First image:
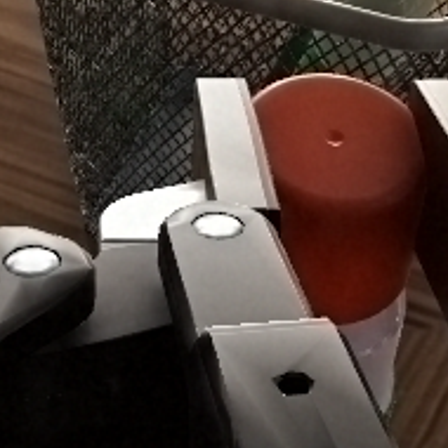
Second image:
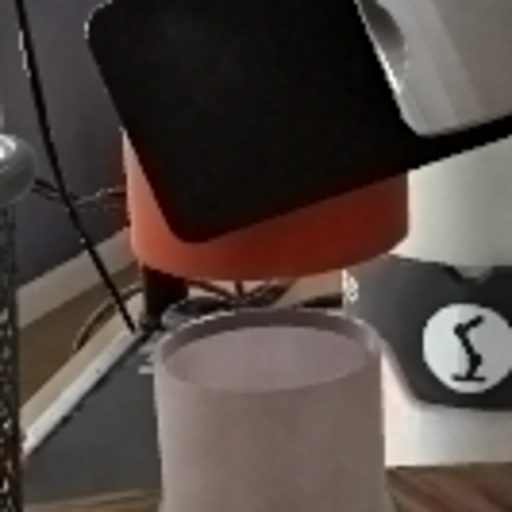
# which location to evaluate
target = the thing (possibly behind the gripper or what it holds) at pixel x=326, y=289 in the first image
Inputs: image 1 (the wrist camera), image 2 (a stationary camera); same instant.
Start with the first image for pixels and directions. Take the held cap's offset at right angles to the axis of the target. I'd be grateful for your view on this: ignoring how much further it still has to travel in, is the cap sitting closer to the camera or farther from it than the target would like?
closer
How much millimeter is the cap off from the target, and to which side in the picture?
2.6 mm to the left
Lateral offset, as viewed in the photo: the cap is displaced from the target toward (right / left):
Left
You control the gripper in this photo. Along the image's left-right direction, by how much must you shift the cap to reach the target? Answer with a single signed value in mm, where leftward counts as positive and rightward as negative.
-2.6 mm
